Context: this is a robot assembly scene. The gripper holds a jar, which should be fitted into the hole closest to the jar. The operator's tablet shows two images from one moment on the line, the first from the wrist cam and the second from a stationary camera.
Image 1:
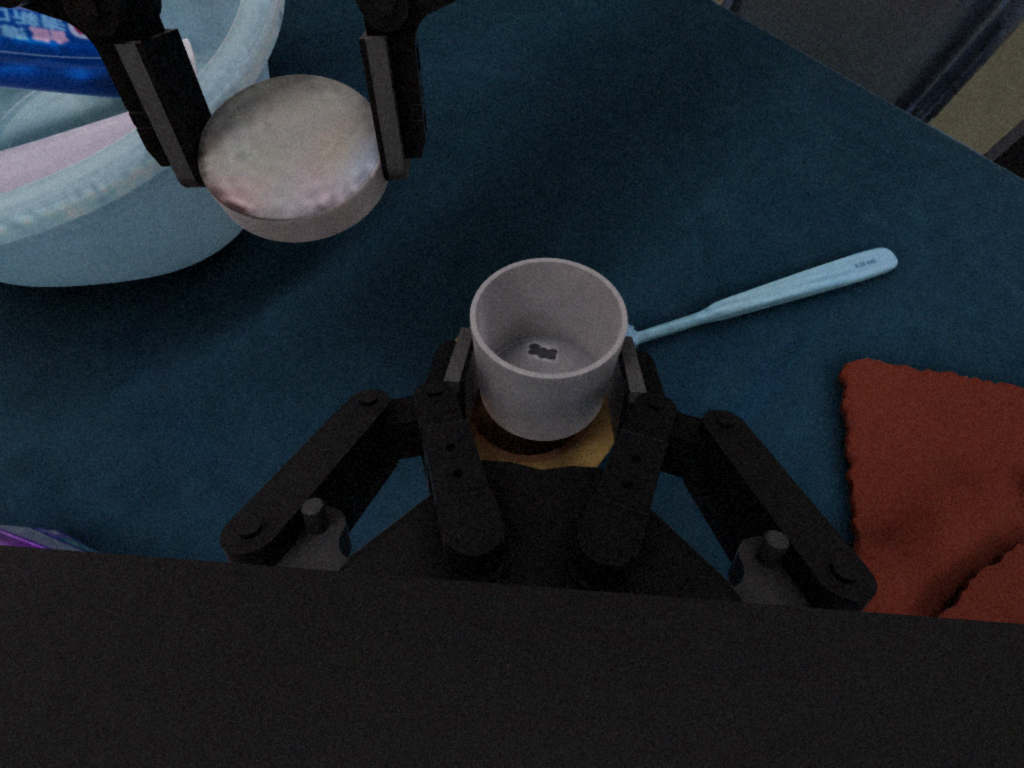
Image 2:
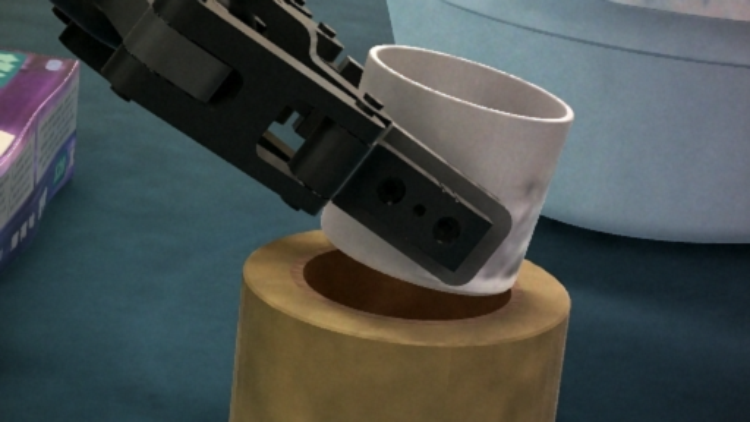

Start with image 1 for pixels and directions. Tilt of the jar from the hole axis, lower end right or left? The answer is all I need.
Right

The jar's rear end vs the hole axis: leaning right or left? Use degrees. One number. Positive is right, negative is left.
-2

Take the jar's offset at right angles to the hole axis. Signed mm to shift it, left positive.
5.3 mm

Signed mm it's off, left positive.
-5.3 mm

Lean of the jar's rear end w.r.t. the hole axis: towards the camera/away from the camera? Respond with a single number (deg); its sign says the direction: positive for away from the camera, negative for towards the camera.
11

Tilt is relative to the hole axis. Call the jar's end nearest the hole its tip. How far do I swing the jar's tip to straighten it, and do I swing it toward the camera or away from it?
11°, away from the camera
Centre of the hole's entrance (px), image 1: (527, 394)
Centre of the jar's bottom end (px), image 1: (541, 387)
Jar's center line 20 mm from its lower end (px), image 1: (544, 358)
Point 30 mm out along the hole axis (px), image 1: (530, 365)
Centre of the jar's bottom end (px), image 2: (415, 257)
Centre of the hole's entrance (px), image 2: (407, 281)
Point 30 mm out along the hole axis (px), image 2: (420, 163)
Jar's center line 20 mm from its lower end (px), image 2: (440, 180)
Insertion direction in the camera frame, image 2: [-0.10, 0.94, 0.32]
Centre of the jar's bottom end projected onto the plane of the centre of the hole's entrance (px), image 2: (411, 289)
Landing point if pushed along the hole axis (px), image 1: (540, 394)

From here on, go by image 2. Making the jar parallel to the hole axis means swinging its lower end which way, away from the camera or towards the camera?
Away

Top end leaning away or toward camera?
away

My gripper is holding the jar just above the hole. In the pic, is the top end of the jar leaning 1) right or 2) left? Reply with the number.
1

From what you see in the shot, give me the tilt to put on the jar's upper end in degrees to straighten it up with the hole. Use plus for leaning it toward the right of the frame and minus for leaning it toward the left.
-11°
